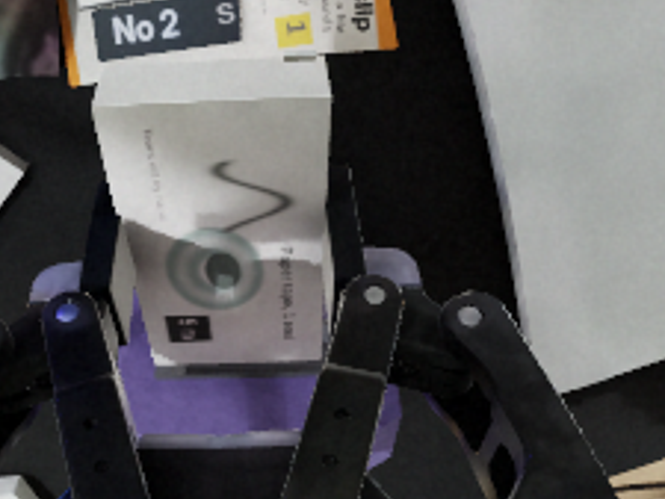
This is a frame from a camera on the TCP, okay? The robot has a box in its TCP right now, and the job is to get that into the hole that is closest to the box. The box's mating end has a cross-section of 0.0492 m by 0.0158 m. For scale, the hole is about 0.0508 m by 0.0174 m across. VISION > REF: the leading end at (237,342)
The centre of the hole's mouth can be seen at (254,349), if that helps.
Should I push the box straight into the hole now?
No. Move the box 4.9 mm right and 1.6 mm away from the camera. Then guide it straight in.

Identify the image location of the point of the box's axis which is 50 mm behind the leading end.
(227,224)

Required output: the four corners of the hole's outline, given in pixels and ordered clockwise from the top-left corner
(175,328), (334,323), (338,370), (171,374)

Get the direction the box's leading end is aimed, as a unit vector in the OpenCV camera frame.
[0.10, 0.68, 0.73]

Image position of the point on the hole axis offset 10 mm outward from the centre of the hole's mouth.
(253,330)

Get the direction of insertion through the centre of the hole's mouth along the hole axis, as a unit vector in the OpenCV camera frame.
[0.11, 0.66, 0.74]

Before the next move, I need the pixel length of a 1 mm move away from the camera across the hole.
2.7

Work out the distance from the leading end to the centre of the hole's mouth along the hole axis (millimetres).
7.1 mm

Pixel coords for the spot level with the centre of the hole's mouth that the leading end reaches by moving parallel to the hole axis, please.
(239,355)
